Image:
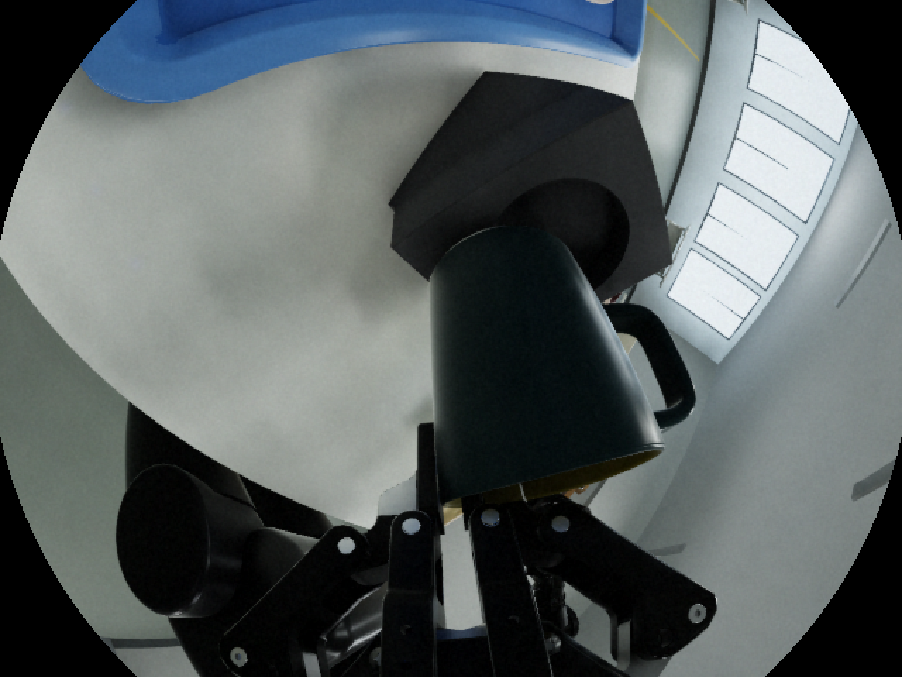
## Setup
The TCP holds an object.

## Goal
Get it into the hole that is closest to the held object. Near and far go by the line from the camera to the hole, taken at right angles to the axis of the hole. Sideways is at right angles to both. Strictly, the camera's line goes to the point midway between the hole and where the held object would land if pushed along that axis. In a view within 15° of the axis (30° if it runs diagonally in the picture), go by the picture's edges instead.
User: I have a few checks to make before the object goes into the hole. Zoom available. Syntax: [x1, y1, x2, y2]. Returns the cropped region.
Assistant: [280, 50, 820, 590]
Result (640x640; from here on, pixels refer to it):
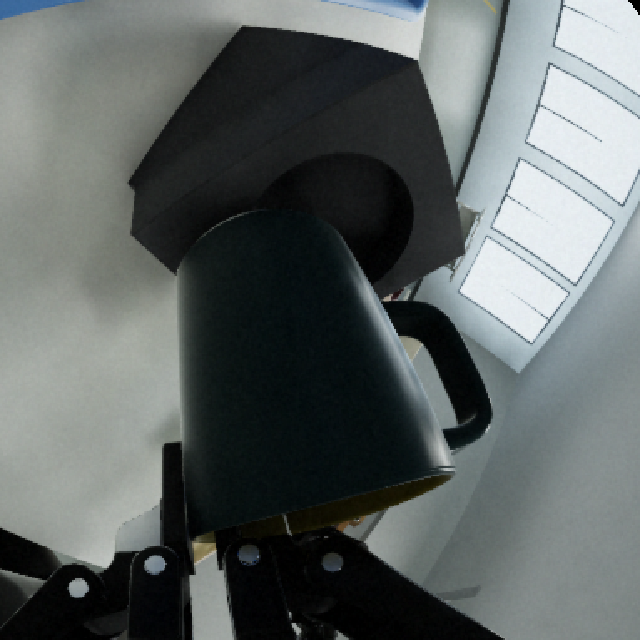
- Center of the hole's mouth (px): [333, 238]
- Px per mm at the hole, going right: 2.2
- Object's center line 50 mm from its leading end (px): [291, 375]
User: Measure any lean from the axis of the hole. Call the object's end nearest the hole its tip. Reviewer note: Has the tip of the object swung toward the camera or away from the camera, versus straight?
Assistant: The tip has swung 5° toward the camera.
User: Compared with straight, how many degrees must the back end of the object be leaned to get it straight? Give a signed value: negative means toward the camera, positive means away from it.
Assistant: -5°
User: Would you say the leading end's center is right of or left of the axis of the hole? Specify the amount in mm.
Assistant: Left, 35.0 mm
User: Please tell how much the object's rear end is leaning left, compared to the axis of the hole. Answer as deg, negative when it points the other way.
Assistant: 2
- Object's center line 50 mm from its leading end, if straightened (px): [291, 368]
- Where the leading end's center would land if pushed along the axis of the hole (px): [259, 267]
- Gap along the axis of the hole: 4.5 mm
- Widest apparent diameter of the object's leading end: 164 px
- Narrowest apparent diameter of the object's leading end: 113 px
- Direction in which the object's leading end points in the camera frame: [-0.11, -0.82, 0.57]
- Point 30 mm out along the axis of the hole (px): [360, 284]
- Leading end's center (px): [262, 274]
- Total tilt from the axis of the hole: 6°
